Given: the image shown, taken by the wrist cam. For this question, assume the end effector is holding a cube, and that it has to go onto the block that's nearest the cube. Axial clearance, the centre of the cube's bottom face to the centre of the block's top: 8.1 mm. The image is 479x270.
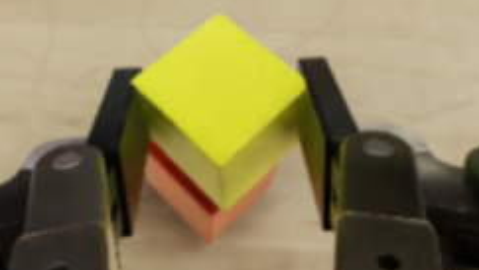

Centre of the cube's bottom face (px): (224, 138)
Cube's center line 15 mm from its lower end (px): (221, 112)
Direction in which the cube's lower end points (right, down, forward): [0.07, 0.56, 0.83]
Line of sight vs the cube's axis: 26°
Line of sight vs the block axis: 25°
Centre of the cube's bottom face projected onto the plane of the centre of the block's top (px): (222, 151)
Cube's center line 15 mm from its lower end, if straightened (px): (227, 112)

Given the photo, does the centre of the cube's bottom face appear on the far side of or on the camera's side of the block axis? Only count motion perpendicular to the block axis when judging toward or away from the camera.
Camera's side

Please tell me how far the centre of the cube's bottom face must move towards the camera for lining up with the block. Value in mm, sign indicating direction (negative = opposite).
-1.9

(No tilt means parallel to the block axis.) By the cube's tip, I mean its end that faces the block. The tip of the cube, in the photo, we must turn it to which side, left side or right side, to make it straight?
left

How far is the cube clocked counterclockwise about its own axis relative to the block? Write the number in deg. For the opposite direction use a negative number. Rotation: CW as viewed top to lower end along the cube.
-1

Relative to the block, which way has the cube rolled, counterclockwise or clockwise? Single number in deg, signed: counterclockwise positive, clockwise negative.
-1
